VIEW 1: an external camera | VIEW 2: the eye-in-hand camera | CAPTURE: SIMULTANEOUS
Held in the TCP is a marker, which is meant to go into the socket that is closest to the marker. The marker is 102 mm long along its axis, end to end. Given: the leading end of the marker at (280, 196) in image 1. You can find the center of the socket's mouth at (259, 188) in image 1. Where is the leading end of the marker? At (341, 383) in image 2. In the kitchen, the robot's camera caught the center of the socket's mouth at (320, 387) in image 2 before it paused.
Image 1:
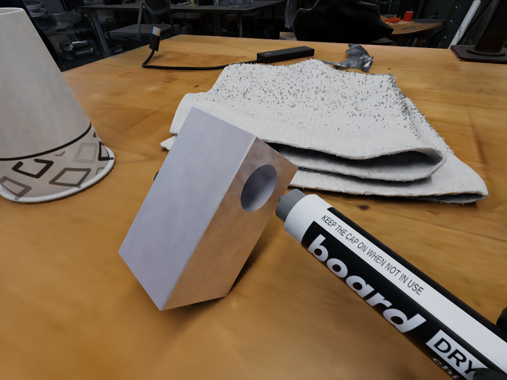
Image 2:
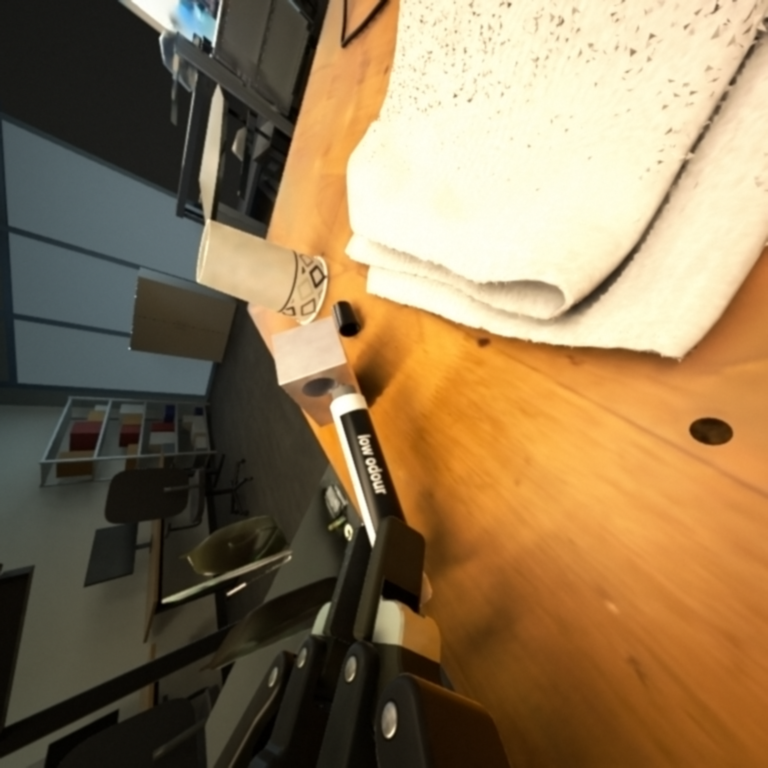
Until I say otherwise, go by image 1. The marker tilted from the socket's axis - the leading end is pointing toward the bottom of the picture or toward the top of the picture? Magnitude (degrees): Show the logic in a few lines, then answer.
Leading end at (280, 196)
50 mm back along its center line: (398, 292)
If it were straight, that would be at (411, 275)
The difference has a component of 20.2 px toward the bottom of the picture
At about 3.41 px/mm, that's 20.2 / 3.41 = 5.9 mm
Its tail end leans asin(5.9 / 50) = 7° that way, so its leading end points toward the top of the picture
So: up, 7°
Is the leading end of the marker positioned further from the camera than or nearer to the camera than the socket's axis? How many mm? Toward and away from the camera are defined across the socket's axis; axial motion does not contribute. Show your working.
Image 1: leading end at (280, 196), socket at (259, 188)
Image 2: leading end at (341, 383), socket at (320, 387)
Let g be the gap along the axis, d the offset away from image 1's camera, and s the offset downward in image 1
s ≈ -1.5 mm
In image 1 it looks 8.6 mm out along the axis: 0.84 g + 0.53 d + 0.01 s = 8.6
In image 2 it looks 11.7 mm across the axis (right is positive): 0.99 d + 0.11 s = 11.7
Solving: g = 2.7 mm, d = 12.0 mm
So: further, 12.0 mm
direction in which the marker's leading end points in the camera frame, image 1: [-0.65, -0.55, 0.53]
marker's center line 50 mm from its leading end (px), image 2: (370, 473)
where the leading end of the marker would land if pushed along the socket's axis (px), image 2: (340, 380)
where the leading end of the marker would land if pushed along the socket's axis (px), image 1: (275, 193)
